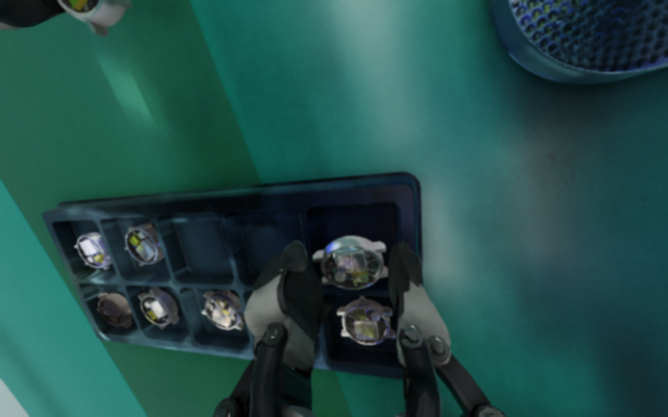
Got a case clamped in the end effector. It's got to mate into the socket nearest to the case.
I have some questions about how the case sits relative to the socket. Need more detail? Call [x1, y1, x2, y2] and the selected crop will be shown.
[230, 170, 420, 360]
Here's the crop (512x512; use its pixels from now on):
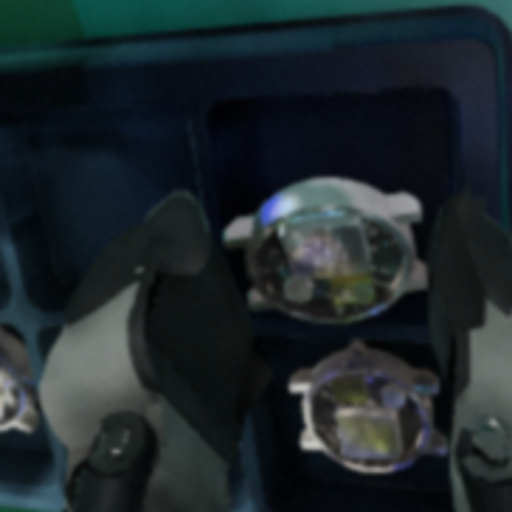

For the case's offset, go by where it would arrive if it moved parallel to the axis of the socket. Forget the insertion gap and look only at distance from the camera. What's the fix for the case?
Move it away from the camera.

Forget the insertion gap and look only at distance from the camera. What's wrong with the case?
Too close to the camera.

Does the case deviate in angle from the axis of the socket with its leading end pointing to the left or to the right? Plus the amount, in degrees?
14 degrees left

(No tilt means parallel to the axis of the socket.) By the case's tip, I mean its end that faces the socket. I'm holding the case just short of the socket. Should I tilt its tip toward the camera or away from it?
Away from the camera.

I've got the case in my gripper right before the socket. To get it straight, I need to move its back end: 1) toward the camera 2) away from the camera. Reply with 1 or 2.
1
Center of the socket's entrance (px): (336, 214)
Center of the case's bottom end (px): (329, 236)
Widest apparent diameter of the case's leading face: 158 px
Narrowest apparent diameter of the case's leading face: 117 px
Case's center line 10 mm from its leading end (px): (329, 269)
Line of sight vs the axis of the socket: 27 degrees
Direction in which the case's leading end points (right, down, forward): [0.05, -0.52, 0.86]
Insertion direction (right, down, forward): [0.23, -0.26, 0.94]
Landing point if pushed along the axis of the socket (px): (337, 209)
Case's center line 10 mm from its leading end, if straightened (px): (321, 258)
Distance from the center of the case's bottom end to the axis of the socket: 1.4 mm
